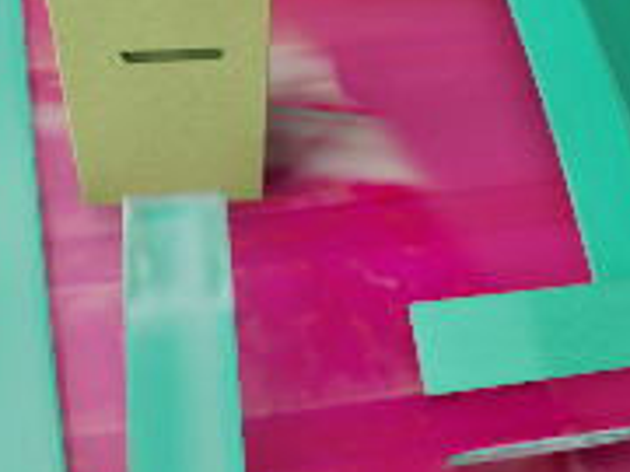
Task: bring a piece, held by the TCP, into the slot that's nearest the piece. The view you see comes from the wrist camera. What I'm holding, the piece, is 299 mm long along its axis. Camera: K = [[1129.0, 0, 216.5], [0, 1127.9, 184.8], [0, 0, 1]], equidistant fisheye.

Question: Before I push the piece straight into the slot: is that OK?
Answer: Not yet. Swing the piece's rear end 4° toward the viewer, pivoting on its leading end. Move the piece 6 mm toward the viewer. Then guide it straight in.
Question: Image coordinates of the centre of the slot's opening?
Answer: (174,55)
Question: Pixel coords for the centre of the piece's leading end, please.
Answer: (173,191)
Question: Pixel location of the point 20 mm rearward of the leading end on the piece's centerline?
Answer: (178,313)
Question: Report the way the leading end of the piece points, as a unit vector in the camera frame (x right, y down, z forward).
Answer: [-0.05, -0.86, 0.51]
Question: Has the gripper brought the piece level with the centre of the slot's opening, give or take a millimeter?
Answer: No
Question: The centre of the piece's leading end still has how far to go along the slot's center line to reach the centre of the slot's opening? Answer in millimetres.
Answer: 21 mm
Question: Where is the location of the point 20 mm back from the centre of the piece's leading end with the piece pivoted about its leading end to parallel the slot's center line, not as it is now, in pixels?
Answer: (176,309)
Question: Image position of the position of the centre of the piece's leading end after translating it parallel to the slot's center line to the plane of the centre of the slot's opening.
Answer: (172,82)
